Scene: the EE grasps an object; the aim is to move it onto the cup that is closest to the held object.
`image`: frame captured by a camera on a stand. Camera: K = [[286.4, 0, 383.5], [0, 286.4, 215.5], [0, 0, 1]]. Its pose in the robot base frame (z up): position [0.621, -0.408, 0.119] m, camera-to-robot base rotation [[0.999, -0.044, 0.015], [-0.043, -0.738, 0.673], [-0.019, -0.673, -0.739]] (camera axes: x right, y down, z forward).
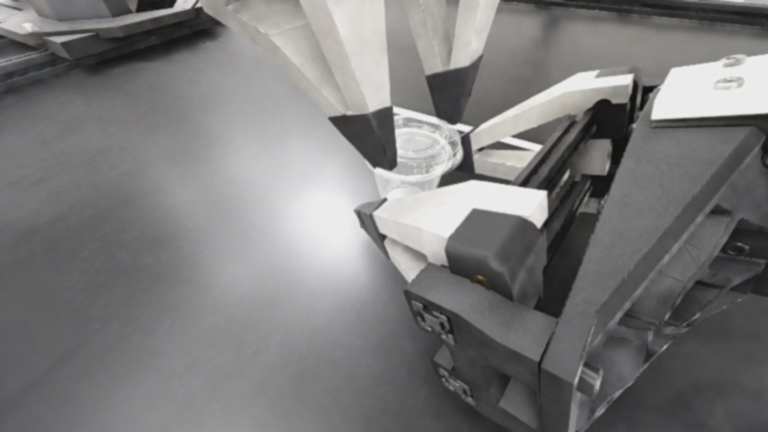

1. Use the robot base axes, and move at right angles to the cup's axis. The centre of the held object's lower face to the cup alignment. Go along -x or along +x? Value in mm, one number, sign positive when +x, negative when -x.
-2

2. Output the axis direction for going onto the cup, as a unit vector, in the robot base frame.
[0.00, 0.00, -1.00]

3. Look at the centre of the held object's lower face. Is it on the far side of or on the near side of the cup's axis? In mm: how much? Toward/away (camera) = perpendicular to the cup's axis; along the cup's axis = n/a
Near side, 1 mm

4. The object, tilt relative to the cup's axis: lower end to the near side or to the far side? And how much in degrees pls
Near side, 1 degree

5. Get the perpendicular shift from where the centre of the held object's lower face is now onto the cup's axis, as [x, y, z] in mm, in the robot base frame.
[-2.0, 1.3, 0.0]

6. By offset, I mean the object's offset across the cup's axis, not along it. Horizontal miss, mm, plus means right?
2 mm

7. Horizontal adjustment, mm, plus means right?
-2 mm
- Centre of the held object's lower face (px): (413, 148)
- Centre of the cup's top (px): (408, 151)
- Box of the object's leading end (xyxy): [364, 123, 462, 179]
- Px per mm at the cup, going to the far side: 1.2
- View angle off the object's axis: 57 degrees
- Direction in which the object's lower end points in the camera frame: [0.01, 0.69, 0.72]
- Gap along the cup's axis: 2 mm
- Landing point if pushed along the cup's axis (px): (412, 152)
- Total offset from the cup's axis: 2 mm
